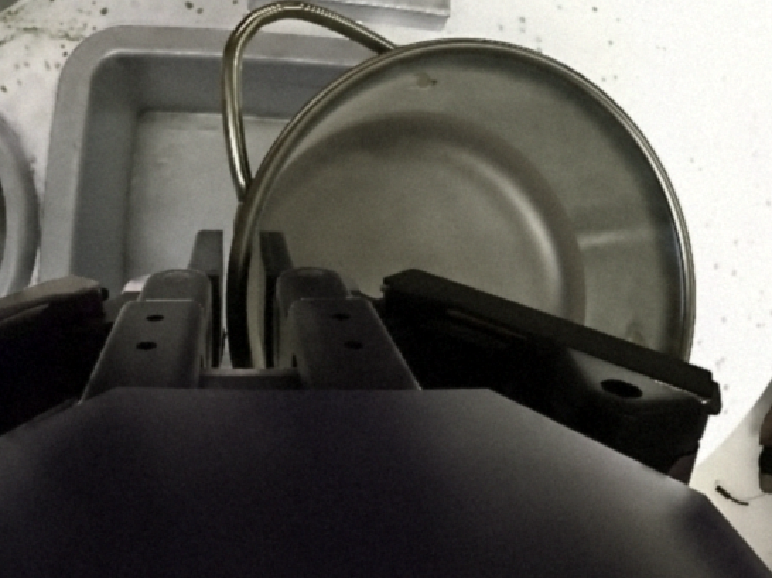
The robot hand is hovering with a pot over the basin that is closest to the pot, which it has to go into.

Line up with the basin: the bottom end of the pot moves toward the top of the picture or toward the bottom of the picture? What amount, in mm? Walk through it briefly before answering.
Leading end at (409, 301), basin at (328, 239)
Gap along the axis ≈ 75.8 mm
Pushed straight in, it lands at (372, 299)
Its miss has a component of 59.1 px toward the bottom of the picture
Scale that way ≈ 2.31 px/mm
Offset = 59.1 / 2.31 = 25.6 mm
=> up, 25.6 mm
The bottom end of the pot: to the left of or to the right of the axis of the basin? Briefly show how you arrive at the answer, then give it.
Leading end at (409, 301), basin at (328, 239)
Gap along the axis ≈ 75.8 mm
Pushed straight in, it lands at (372, 299)
Its miss has a component of 44.0 px to the right
Scale that way ≈ 2.3 px/mm
Offset = 44.0 / 2.3 = 19.1 mm
=> right
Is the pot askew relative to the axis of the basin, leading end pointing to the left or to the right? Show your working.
Leading end at (409, 301)
10 mm back along its center line: (421, 301)
If it were straight, that would be at (416, 301)
The difference has a component of 5.6 px to the right
At about 3.17 px/mm, that's 5.6 / 3.17 = 1.8 mm
Its tail end leans asin(1.8 / 10) = 10° that way, so its leading end points to the left
=> left
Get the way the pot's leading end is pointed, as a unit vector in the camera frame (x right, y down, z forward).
[-0.32, 0.01, 0.95]
